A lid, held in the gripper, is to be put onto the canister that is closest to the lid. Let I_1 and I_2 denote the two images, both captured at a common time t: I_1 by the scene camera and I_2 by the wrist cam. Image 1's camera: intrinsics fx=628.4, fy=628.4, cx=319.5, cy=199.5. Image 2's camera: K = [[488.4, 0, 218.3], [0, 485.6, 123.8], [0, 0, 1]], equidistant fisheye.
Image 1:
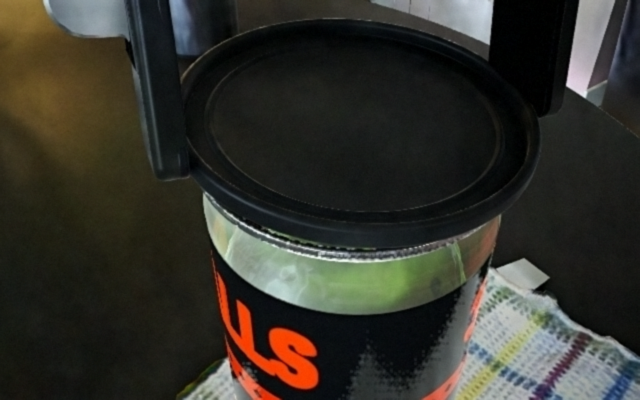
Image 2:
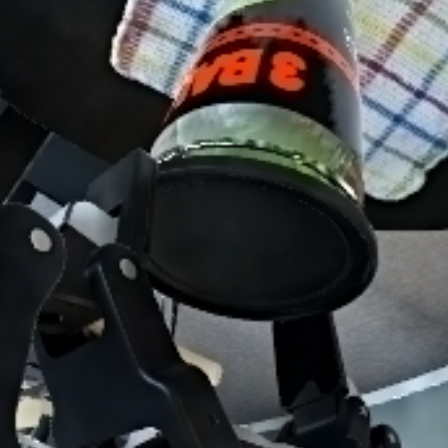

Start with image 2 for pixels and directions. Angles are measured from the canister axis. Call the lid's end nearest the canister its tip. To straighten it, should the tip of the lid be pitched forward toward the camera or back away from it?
The tip should be pitched back away from the camera.
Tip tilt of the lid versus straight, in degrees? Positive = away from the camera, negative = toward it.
-3°
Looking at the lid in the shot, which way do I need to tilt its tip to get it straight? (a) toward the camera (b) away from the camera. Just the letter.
b
